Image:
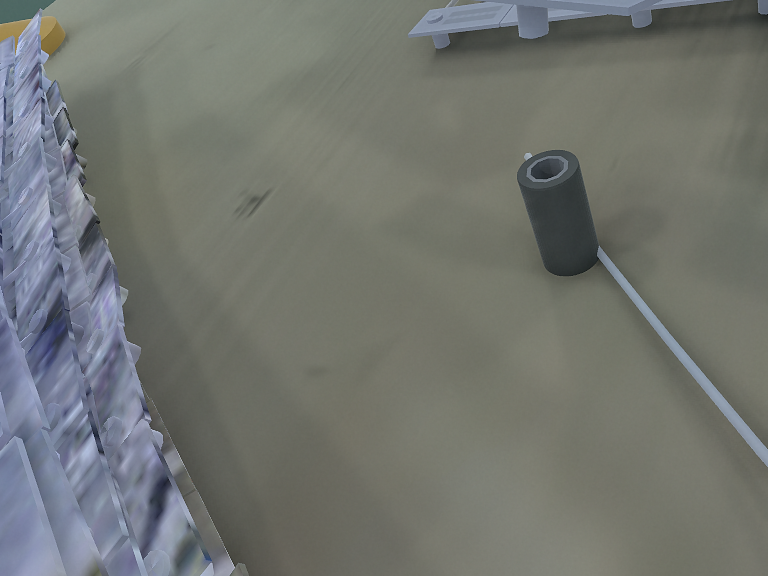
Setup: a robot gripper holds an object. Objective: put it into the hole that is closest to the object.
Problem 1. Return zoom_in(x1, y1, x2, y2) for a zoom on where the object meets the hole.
zoom_in(420, 0, 700, 280)
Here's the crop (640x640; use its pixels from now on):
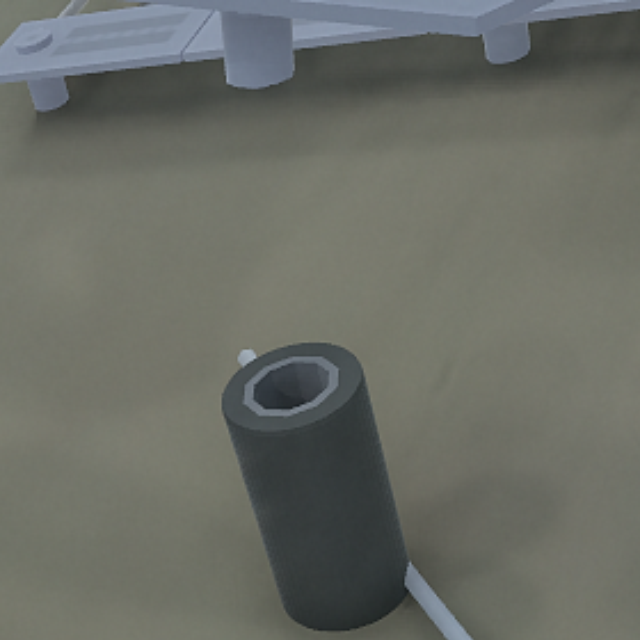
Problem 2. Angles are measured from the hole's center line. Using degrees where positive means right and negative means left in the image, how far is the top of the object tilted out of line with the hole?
11°
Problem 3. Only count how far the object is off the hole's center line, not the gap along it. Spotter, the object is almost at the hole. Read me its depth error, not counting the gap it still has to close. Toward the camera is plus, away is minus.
-6 mm
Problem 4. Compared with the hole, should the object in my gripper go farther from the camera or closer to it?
It should go closer to the camera.
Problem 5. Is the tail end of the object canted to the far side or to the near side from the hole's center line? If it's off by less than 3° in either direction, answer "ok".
far side
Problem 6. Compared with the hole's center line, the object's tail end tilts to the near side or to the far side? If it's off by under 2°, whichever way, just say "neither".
far side
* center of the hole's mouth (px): (290, 385)
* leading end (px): (260, 76)
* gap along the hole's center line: 30 mm
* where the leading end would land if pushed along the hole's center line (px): (326, 338)
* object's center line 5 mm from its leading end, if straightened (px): (247, 26)
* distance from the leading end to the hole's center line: 8 mm
